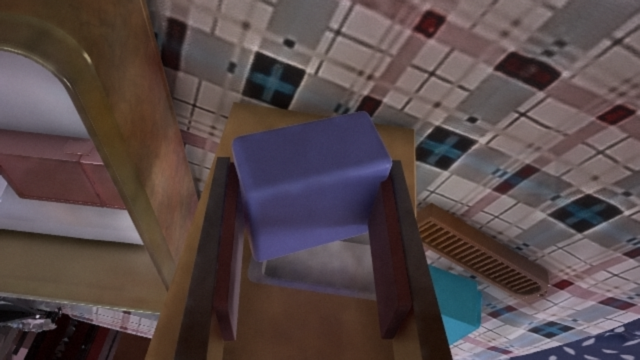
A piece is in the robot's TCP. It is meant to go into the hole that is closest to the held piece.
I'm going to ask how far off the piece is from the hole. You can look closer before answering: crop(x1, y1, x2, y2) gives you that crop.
crop(140, 70, 430, 360)
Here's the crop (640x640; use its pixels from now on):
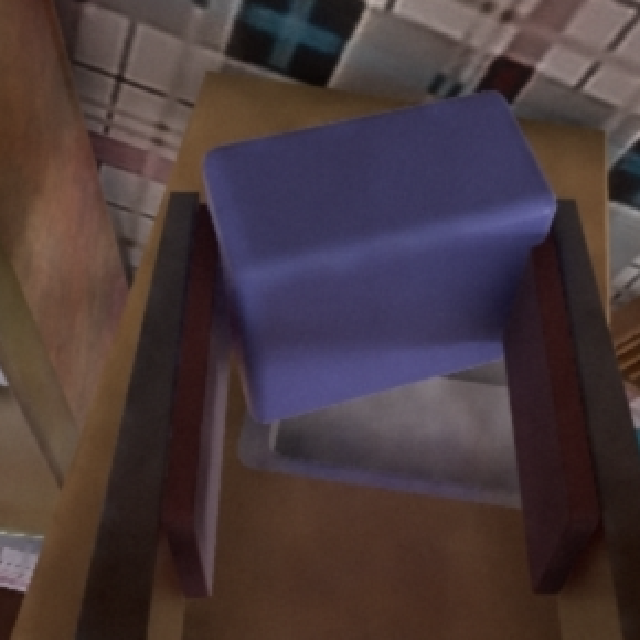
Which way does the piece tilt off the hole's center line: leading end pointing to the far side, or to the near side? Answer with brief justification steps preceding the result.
If it were straight, the piece would be seen about 32° from end-on
It's seen about 29° from end-on
Its rear end leans 32 - 29 = 3° to the near side, so its leading end points to the far side
Final answer: Far side
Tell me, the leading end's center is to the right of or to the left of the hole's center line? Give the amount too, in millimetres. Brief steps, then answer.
Leading end at [366, 338], hole at [415, 405]
Gap along the axis ≈ 18.1 mm
Pushed straight in, it lands at [358, 396]
Its miss has a component of 57.1 px left
Scale that way ≈ 6.1 px/mm
Offset = 57.1 / 6.1 = 9.4 mm
Final answer: 9.4 mm left
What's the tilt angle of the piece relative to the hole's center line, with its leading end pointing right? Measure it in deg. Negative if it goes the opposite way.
0
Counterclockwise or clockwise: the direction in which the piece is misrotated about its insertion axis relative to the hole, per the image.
counterclockwise
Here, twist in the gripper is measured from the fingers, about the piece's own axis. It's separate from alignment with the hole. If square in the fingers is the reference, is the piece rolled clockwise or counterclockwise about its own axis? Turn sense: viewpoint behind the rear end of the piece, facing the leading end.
Counterclockwise
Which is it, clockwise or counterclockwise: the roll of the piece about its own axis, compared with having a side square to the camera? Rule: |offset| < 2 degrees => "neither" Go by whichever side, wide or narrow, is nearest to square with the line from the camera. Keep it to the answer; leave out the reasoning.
Counterclockwise
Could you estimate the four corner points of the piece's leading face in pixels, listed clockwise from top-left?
[223, 315], [463, 256], [509, 361], [255, 430]
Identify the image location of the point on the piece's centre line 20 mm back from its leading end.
[373, 265]
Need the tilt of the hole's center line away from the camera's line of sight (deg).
29
